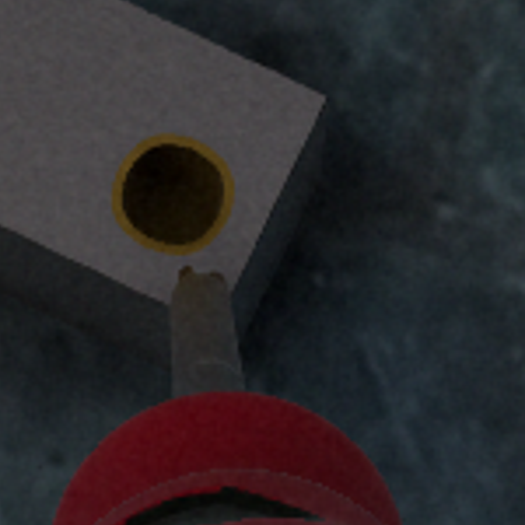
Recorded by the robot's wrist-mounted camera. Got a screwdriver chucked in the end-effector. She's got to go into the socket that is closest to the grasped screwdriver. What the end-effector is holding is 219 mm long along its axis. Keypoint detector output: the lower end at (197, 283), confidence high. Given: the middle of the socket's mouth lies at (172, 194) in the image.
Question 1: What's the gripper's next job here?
Tilt the screwdriver's back end 23° further from the camera, pivoting on its lower end. Shift the screwdriver 2 mm to the left and 10 mm further from the camera. Then guide it straight in.
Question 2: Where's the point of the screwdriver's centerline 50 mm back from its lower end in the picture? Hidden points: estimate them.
(205, 365)
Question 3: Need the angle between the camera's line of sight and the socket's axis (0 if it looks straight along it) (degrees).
16°
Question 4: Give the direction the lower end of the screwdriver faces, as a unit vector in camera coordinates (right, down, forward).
[-0.04, -0.32, 0.95]
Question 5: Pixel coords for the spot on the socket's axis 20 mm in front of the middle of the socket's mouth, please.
(170, 134)
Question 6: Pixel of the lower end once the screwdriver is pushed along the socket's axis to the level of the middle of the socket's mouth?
(197, 288)
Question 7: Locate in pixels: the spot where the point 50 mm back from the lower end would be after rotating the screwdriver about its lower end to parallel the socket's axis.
(195, 130)
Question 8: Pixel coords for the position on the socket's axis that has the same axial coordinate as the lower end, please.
(172, 189)
